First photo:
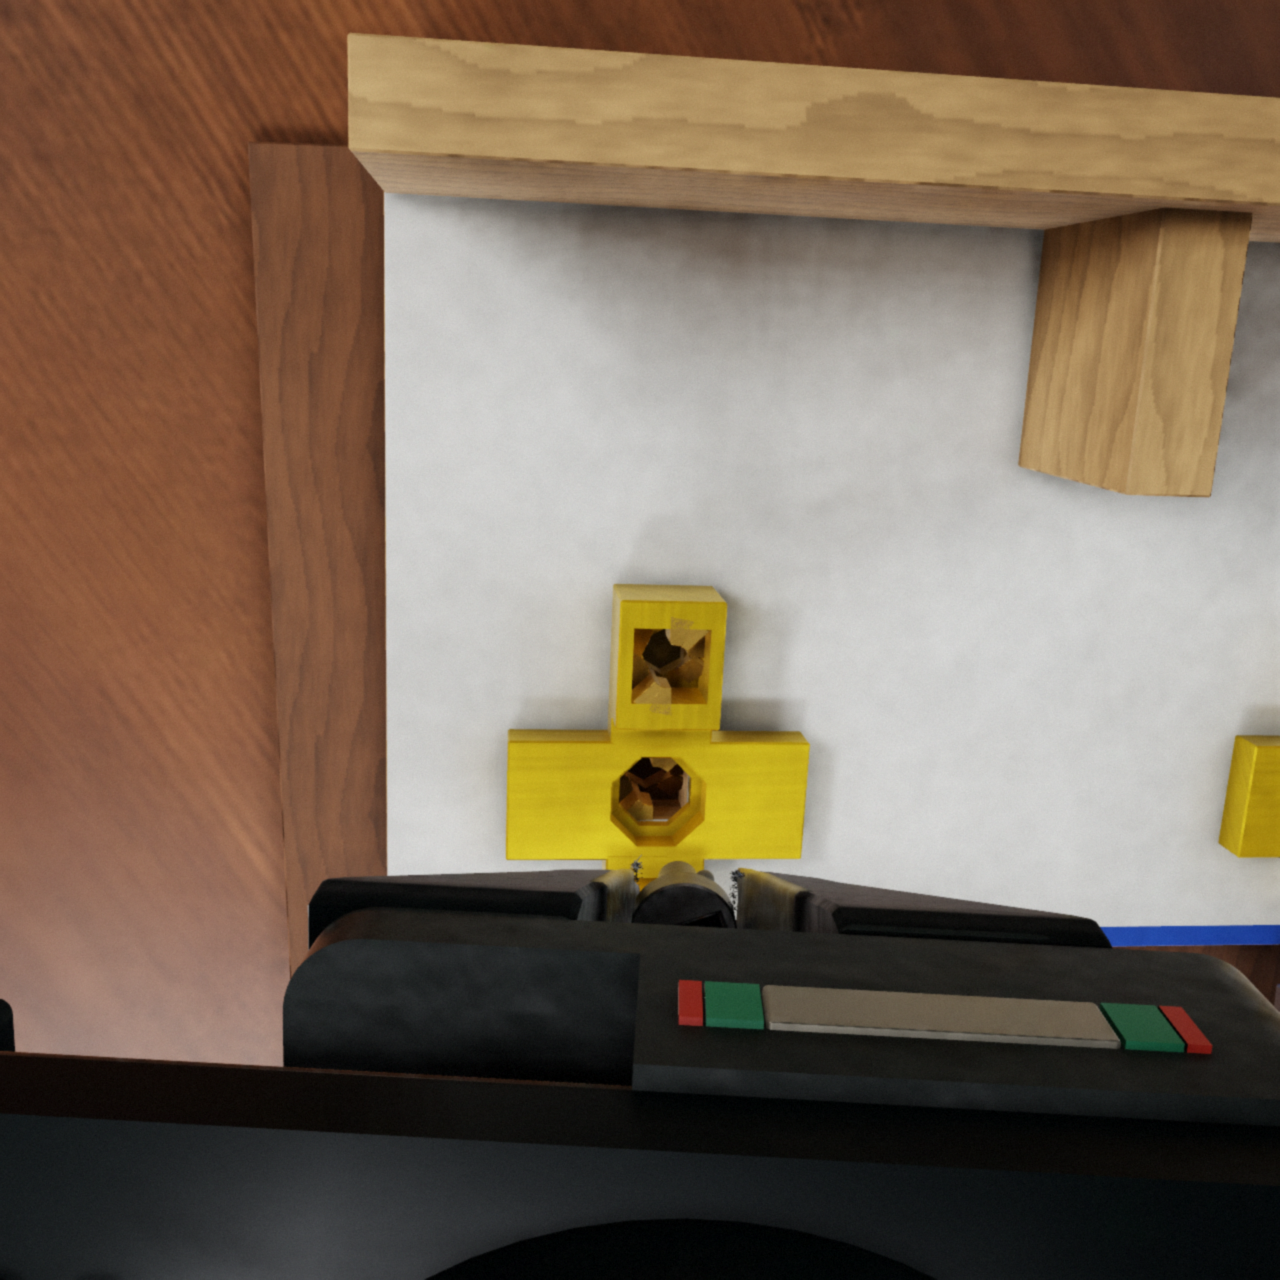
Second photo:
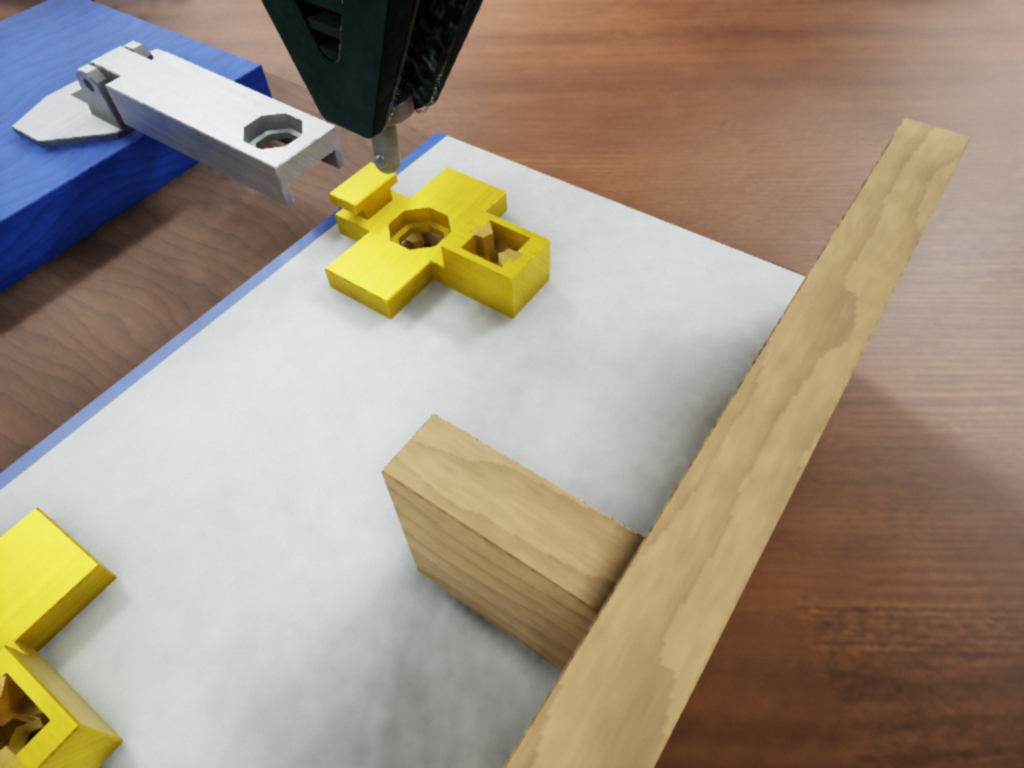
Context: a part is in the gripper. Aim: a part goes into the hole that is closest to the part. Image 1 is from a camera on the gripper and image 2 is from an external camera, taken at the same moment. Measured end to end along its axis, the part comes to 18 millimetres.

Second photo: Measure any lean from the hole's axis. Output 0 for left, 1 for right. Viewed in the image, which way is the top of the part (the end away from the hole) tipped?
1

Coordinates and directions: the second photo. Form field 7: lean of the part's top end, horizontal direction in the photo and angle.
Right, 3°

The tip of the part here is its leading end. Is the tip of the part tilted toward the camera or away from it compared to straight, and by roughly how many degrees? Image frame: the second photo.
Toward the camera, 4°

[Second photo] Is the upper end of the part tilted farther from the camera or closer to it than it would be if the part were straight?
farther

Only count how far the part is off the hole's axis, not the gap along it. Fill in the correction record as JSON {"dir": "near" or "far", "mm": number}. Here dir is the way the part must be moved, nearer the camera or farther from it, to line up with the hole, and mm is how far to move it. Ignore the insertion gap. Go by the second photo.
{"dir": "near", "mm": 3}

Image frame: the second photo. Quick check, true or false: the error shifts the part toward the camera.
False

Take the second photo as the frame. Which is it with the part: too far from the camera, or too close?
Too far from the camera, 3 mm.

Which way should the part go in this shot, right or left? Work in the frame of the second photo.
It should go right.

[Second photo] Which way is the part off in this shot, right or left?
It's off to the left.

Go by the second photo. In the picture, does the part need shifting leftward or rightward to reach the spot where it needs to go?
It needs shifting rightward.
